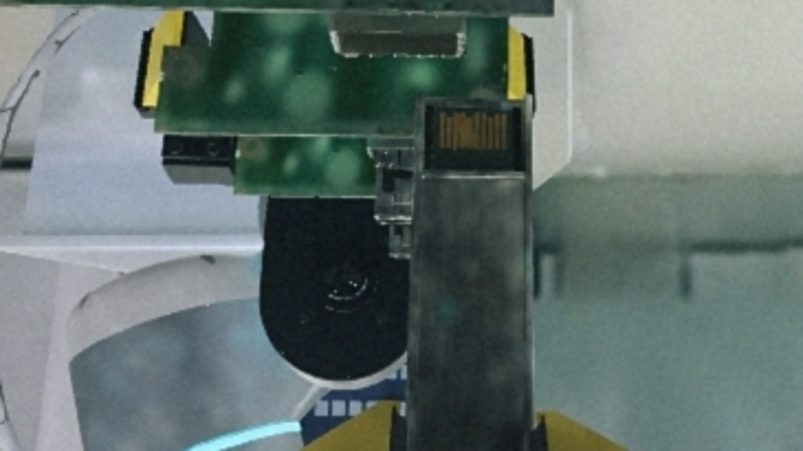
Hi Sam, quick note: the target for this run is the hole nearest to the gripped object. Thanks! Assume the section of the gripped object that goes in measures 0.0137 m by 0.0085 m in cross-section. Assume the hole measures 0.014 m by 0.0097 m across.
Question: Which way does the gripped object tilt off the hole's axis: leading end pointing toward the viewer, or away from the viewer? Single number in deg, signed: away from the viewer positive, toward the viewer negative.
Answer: 0

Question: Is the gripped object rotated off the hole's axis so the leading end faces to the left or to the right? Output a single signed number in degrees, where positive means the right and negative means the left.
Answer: 0

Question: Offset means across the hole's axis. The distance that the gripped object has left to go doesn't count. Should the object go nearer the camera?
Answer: Yes

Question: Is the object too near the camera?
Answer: No

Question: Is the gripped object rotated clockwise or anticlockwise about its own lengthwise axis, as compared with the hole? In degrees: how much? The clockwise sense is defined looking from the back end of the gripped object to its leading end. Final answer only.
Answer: Clockwise, 2°

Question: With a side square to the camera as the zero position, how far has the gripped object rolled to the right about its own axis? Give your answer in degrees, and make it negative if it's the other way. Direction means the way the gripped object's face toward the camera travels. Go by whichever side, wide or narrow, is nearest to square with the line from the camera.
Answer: 4
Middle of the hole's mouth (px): (398, 43)
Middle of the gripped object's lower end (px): (472, 94)
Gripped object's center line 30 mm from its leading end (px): (469, 360)
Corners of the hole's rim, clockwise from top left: (334, 31), (458, 33), (457, 55), (342, 53)
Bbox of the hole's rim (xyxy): [334, 31, 458, 55]
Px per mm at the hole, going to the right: 8.5
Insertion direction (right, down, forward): [0.00, -0.94, 0.33]
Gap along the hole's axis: 5.1 mm
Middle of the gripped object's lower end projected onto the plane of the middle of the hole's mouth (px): (473, 53)
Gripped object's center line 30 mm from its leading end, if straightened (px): (469, 360)
